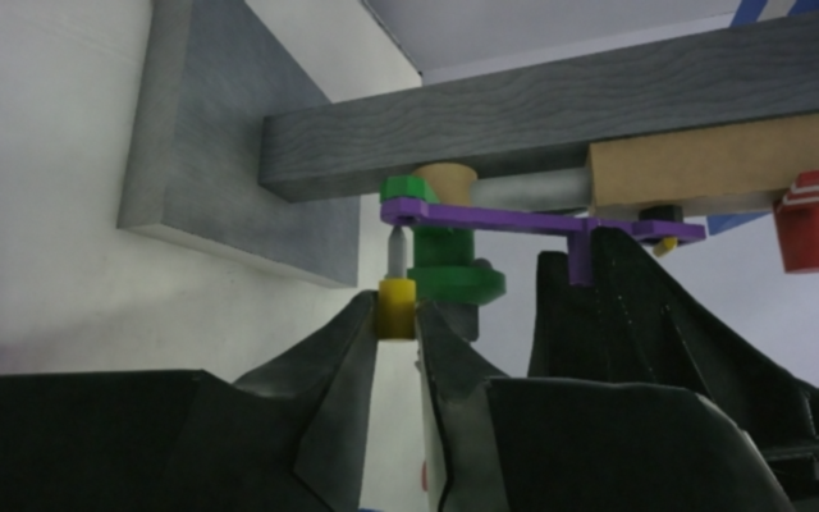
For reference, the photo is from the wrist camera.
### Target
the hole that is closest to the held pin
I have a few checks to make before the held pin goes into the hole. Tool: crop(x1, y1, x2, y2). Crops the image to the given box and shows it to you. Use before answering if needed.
crop(340, 200, 470, 330)
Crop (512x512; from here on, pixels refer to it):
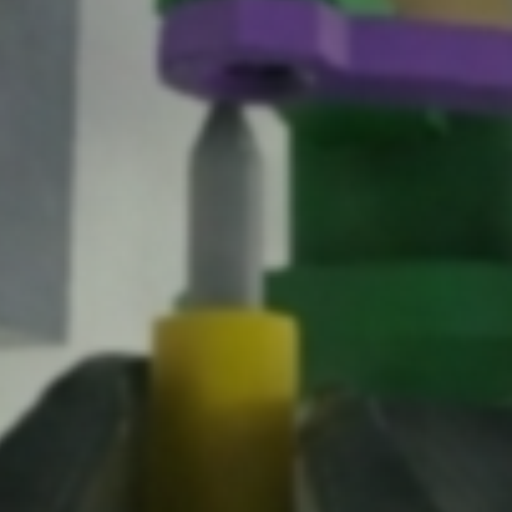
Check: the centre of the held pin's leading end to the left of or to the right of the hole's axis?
Left
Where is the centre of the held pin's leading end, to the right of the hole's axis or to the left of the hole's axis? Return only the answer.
Left
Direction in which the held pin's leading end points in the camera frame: [0.00, -0.96, 0.29]
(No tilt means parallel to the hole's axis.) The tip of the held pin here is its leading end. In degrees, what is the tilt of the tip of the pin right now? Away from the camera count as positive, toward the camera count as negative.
+5.0°
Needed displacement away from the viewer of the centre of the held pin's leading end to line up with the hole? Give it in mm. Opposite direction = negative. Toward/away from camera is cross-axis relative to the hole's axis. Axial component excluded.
-1
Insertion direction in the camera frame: [0.01, -0.98, 0.21]
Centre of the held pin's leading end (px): (226, 102)
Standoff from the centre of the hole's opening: 2 mm
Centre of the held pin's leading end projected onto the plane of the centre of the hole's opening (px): (227, 80)
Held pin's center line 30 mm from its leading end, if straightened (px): (221, 413)
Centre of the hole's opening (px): (255, 79)
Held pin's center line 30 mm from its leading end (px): (224, 409)
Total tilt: 5.0 degrees
